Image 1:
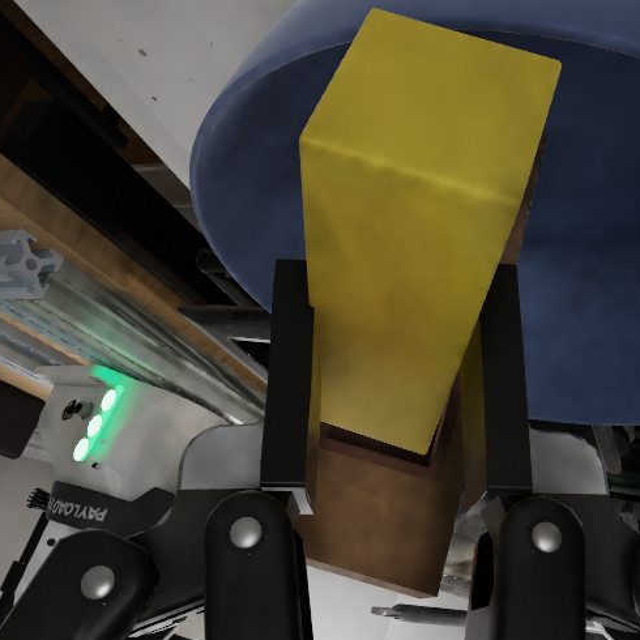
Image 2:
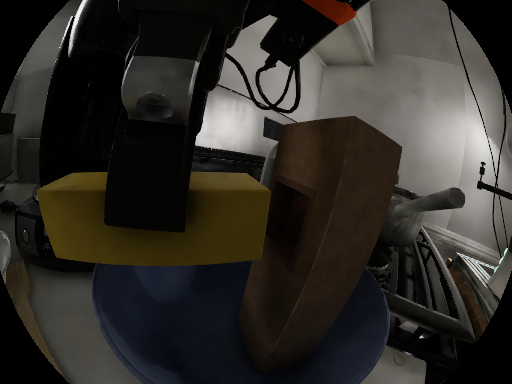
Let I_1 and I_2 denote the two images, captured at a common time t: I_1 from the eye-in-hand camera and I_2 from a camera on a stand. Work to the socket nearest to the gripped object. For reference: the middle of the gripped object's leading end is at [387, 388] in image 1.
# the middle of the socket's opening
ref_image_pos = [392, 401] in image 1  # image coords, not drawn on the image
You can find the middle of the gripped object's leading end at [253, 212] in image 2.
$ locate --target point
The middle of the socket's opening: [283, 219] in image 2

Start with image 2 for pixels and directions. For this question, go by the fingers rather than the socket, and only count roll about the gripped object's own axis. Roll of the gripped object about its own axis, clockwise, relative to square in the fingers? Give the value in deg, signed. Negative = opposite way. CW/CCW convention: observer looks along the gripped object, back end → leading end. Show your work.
Across its leading end, its midline runs from [250, 241] to [257, 180]
Square in the fingers, that would run from [253, 245] to [253, 179]
So it's rolled about 18° clockwise
Final answer: 18
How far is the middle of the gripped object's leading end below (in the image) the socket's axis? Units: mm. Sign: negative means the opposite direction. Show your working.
Leading end at [253, 212], socket at [283, 219]
Gap along the axis ≈ 14.8 mm
Pushed straight in, it lands at [286, 215]
Its miss has a component of 3.9 px toward the top of the picture
Scale that way ≈ 2.35 px/mm
Offset = 3.9 / 2.35 = 1.7 mm
Final answer: -1.7
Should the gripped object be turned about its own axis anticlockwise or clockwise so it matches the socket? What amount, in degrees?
3° anticlockwise
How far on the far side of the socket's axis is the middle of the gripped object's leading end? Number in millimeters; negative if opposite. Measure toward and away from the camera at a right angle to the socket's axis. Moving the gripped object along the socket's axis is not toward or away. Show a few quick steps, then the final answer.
Image 2: leading end at [253, 212], socket at [283, 219]
Image 1: leading end at [387, 388], socket at [392, 401]
Let g be the gap along the axis, d the offset away from image 2's camera, and s the offset downward in image 2
s ≈ -1.7 mm
In image 2 it looks 11.7 mm out along the axis: 0.87 g + 0.5 d + 0.01 s = 11.7
In image 1 it looks -1.7 mm across the axis (right is positive): 0.95 d - 0.31 s = -1.7
Solving: g = 14.8 mm, d = -2.3 mm
Final answer: -2.3
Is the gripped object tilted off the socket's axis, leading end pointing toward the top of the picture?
Yes
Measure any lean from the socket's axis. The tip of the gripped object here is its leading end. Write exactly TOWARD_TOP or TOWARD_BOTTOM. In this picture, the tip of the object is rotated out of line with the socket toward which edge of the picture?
TOWARD_TOP
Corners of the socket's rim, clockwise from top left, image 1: [355, 338], [457, 367], [430, 468], [323, 436]
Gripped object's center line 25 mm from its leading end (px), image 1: [397, 333]
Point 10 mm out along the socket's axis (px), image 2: [262, 217]
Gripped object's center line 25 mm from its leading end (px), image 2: [188, 214]
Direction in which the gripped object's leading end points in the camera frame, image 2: [0.94, 0.00, 0.35]
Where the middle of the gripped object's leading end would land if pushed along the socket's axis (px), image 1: [383, 407]
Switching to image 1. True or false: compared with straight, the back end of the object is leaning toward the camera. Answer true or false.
false
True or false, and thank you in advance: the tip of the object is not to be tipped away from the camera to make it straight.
False
